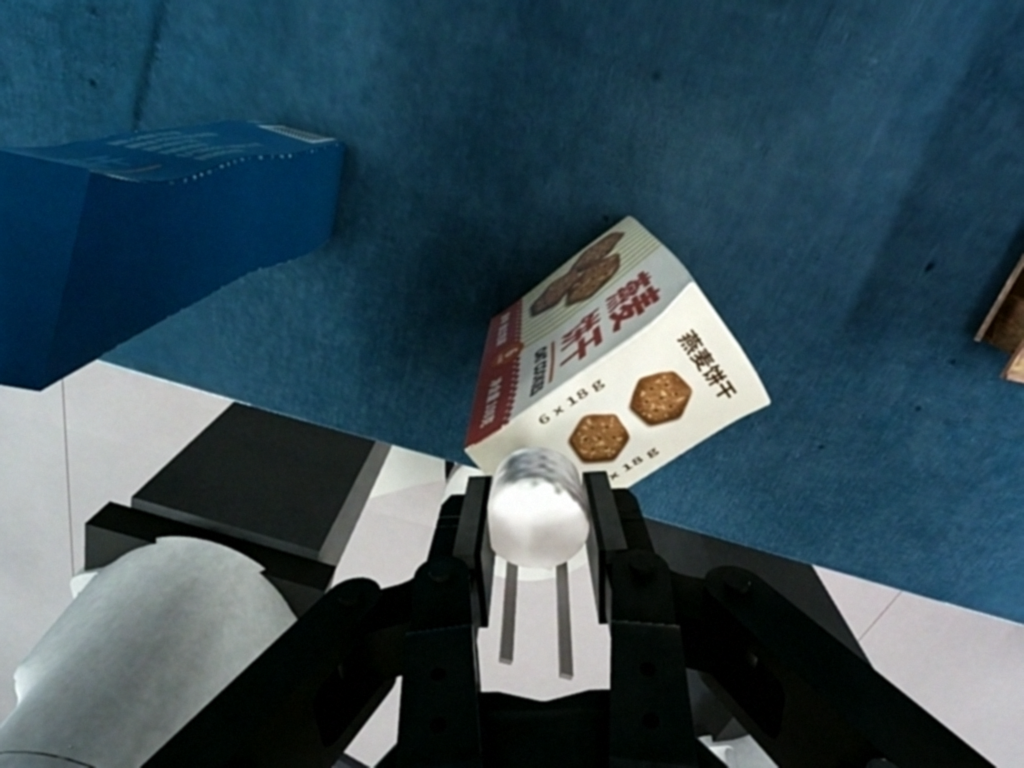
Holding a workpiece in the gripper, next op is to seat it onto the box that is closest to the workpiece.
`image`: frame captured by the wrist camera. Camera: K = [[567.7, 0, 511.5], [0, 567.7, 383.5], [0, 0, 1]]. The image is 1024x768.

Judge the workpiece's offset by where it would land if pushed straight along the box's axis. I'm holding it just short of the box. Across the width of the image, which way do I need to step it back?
To the right.
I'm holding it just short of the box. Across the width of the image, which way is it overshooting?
To the left.
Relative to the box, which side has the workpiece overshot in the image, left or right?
Left
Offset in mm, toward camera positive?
8.9 mm
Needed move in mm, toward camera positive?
-8.9 mm
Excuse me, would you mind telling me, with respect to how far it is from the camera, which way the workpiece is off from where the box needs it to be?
Too near the camera
